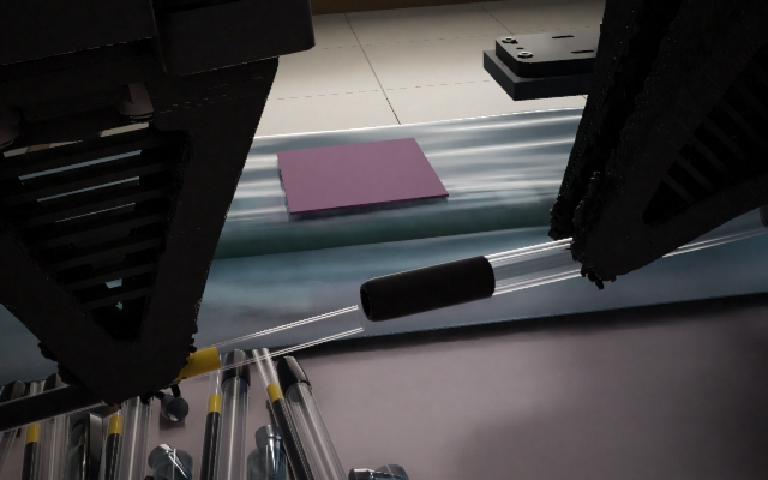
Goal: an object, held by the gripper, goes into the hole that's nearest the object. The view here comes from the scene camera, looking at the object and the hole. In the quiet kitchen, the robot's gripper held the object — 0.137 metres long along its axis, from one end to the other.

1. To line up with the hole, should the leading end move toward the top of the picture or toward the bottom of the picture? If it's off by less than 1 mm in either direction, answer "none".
up
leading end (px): (360, 318)
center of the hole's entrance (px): (366, 302)
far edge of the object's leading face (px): (357, 318)
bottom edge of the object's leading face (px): (363, 330)
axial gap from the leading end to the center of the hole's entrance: 2.4 mm
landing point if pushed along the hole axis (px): (370, 315)
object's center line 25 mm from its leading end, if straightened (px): (246, 349)
